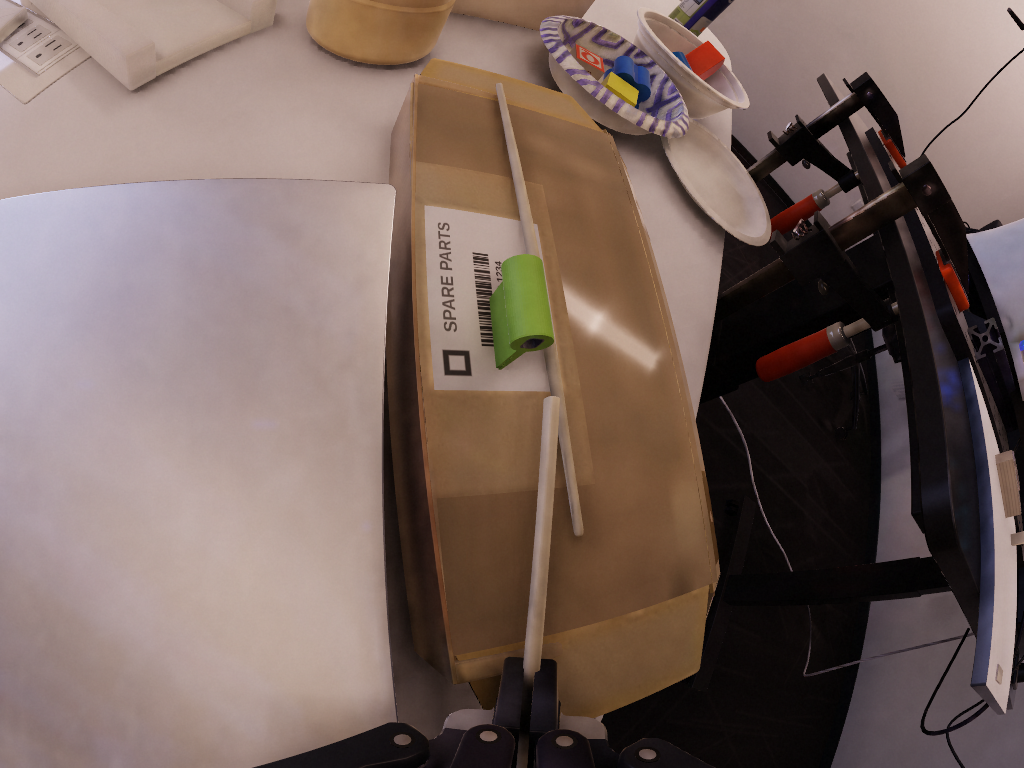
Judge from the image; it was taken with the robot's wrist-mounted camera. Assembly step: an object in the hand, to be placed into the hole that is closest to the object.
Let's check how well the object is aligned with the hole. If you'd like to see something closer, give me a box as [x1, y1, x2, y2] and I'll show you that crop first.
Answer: [470, 280, 670, 480]
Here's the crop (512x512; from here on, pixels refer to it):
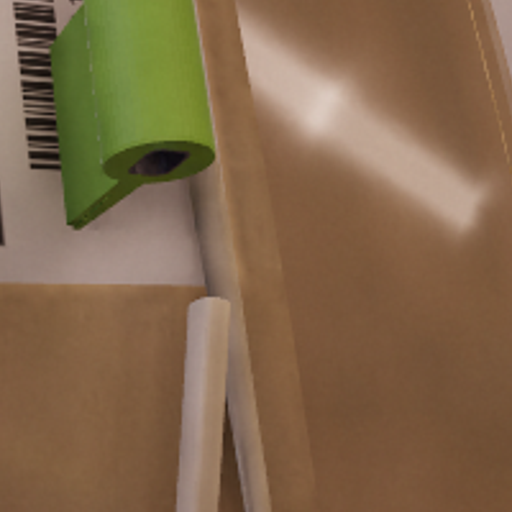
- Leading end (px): (209, 301)
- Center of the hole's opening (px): (159, 163)
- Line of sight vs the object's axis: 76.4°
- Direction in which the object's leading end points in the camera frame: [0.07, -0.96, 0.26]
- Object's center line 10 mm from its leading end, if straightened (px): (220, 385)
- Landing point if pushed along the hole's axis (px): (191, 167)

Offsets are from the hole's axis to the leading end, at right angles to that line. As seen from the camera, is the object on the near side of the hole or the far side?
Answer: far

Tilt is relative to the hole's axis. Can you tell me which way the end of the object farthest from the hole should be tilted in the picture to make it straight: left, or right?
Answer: Right

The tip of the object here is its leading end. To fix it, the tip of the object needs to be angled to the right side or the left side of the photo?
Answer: It needs to be angled to the left side.
